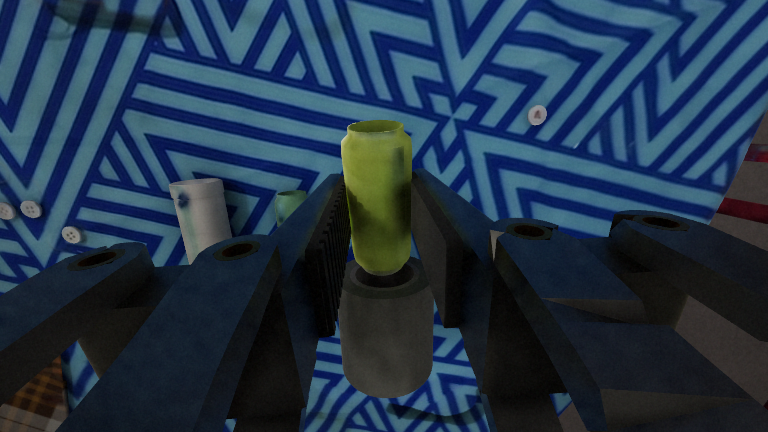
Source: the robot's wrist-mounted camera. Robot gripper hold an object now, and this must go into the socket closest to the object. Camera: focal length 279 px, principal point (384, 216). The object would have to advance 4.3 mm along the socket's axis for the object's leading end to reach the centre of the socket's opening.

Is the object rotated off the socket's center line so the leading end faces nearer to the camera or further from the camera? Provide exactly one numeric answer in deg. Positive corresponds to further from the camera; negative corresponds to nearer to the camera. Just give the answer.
+15

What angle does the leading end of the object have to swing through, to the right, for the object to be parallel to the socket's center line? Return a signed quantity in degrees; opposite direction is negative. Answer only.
-1
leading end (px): (382, 260)
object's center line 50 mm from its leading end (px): (376, 144)
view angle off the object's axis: 50°
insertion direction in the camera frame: [0.03, 0.96, 0.27]
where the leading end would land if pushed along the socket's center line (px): (382, 269)
